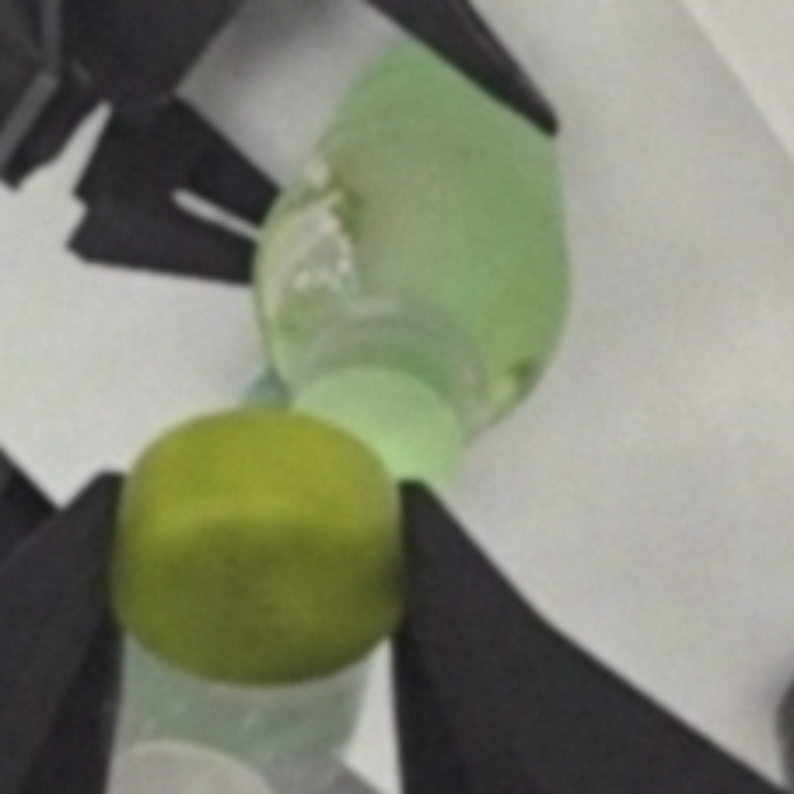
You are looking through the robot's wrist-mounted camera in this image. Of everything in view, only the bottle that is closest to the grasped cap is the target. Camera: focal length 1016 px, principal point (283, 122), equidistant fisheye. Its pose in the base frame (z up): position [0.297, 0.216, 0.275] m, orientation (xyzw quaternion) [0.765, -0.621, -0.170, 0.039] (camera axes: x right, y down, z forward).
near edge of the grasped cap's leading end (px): (290, 410)

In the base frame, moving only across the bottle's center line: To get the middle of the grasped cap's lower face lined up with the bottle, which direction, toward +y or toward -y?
-y

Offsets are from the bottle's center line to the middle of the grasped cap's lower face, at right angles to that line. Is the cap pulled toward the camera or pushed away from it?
pulled
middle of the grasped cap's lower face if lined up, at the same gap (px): (330, 612)
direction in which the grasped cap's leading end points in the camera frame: [0.02, -0.38, 0.92]

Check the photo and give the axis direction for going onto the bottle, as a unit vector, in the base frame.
[0.00, 0.00, -1.00]

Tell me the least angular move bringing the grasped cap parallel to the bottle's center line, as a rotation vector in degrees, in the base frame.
[-12, 4, 0]
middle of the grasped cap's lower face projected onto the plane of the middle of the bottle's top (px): (320, 358)

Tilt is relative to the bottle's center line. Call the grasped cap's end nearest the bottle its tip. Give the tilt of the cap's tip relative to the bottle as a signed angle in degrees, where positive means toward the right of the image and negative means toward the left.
-12°

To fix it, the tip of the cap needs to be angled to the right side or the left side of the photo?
It needs to be angled to the right side.
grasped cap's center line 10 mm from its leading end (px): (257, 582)

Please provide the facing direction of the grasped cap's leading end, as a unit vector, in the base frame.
[0.07, 0.21, -0.98]
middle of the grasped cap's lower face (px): (260, 514)
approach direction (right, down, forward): [0.21, -0.27, 0.94]
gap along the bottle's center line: 35.8 mm
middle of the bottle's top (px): (373, 444)
